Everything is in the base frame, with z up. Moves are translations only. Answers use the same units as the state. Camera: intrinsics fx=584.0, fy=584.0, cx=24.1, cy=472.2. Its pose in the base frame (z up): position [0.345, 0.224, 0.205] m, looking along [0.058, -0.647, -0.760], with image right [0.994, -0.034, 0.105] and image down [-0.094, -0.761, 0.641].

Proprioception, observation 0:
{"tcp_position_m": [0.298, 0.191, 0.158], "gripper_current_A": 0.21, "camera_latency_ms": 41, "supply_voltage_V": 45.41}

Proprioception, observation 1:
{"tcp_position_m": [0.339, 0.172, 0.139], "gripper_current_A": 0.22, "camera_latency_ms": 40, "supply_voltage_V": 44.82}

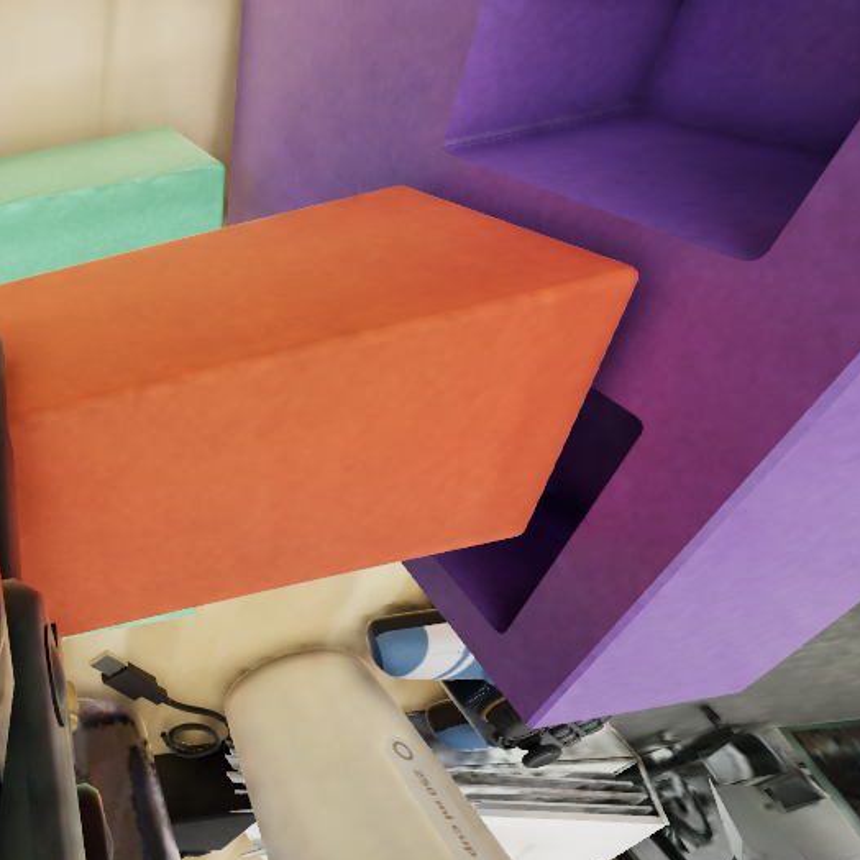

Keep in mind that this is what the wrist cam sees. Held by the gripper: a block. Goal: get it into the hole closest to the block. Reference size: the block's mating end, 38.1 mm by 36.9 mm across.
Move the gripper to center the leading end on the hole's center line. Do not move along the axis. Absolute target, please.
[0.341, 0.157, 0.143]

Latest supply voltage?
44.82 V
